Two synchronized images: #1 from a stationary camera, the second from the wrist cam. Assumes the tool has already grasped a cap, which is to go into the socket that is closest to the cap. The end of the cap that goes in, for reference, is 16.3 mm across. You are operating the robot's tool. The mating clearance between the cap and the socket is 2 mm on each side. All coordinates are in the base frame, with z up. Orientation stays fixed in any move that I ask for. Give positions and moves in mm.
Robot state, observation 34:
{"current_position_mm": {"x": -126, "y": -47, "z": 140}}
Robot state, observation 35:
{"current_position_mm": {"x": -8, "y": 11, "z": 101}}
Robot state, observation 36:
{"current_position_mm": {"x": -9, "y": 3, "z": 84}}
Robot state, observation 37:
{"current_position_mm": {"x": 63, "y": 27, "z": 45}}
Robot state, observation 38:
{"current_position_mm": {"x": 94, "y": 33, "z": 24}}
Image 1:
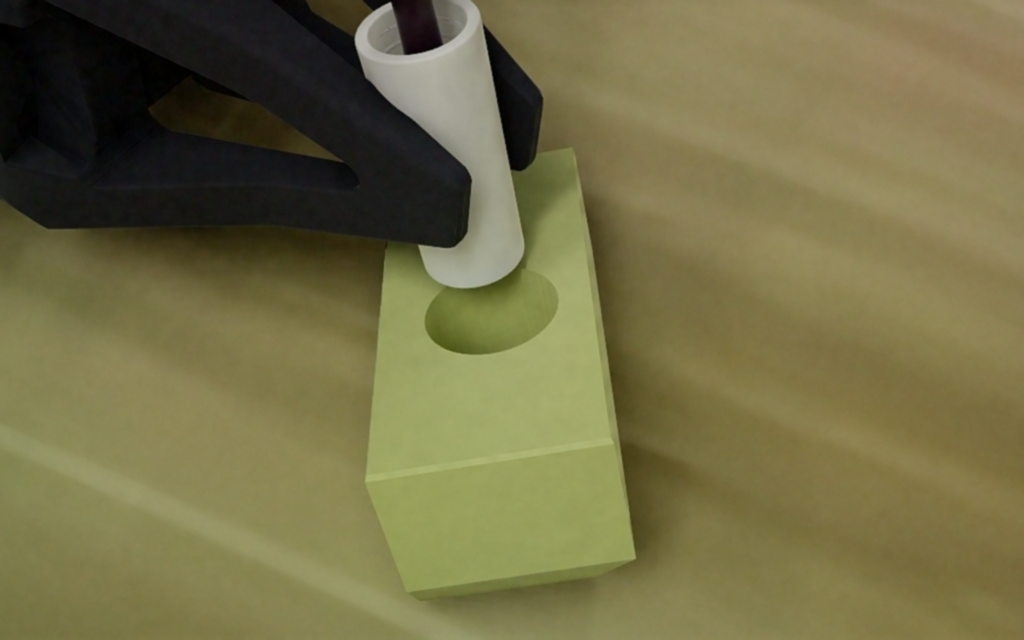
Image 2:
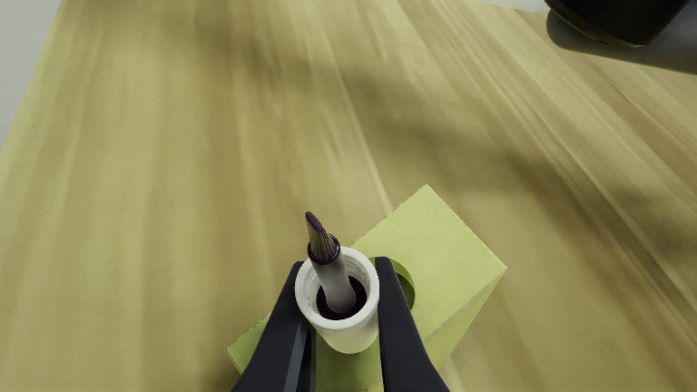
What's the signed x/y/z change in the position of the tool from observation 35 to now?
{"x": 102, "y": 22, "z": -77}
